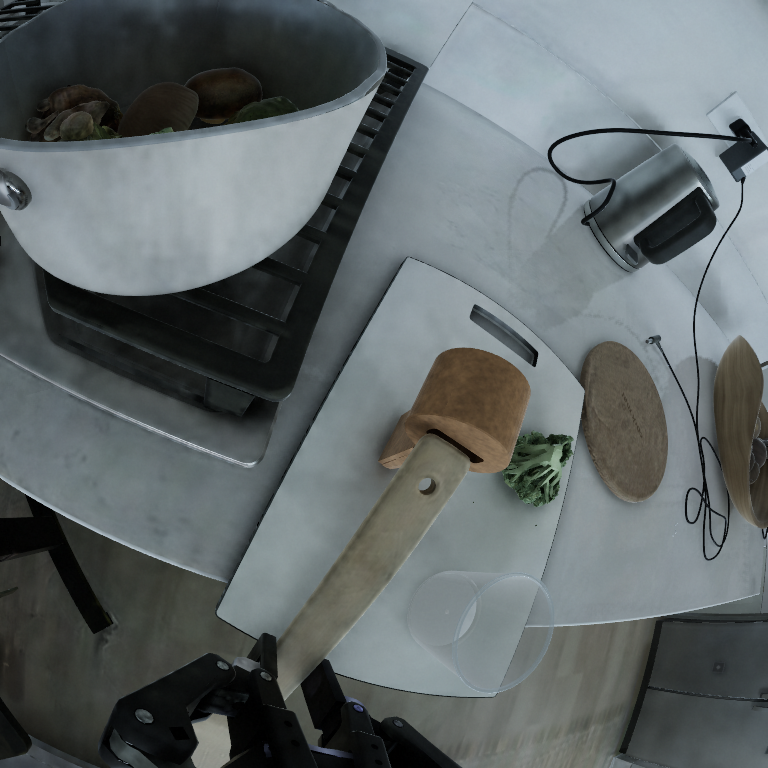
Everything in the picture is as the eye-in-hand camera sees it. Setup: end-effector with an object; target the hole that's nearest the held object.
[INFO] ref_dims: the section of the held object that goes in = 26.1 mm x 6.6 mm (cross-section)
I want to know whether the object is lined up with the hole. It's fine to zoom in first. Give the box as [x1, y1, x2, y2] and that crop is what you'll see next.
[240, 350, 610, 720]
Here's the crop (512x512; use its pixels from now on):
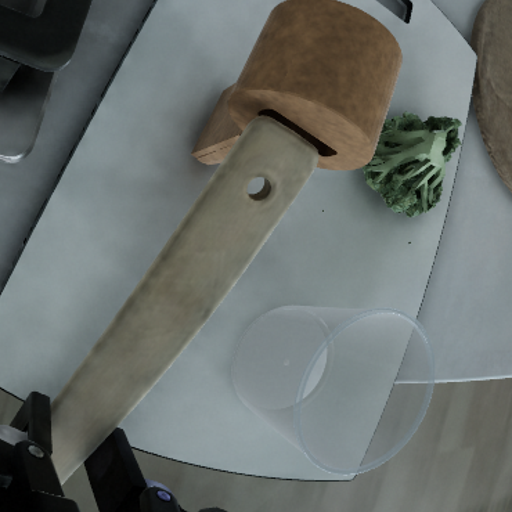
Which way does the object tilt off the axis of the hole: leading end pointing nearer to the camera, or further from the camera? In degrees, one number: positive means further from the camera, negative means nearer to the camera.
-22
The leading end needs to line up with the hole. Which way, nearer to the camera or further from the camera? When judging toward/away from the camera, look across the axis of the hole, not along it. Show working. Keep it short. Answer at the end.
Leading end at (293, 130), hole at (298, 133)
Gap along the axis ≈ 2.0 mm
Pushed straight in, it lands at (295, 125)
Its miss has a component of 7.2 px nearer to the camera
Scale that way ≈ 1.28 px/mm
Offset = 7.2 / 1.28 = 5.6 mm
Final answer: Further
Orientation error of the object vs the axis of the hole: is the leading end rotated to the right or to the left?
Right
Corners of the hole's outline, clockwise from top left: (254, 112), (269, 106), (340, 154), (323, 157)
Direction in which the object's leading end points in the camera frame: [0.56, -0.83, 0.06]
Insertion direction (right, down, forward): [0.43, -0.78, 0.45]
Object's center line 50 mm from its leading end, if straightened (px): (224, 282)
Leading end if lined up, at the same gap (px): (295, 139)
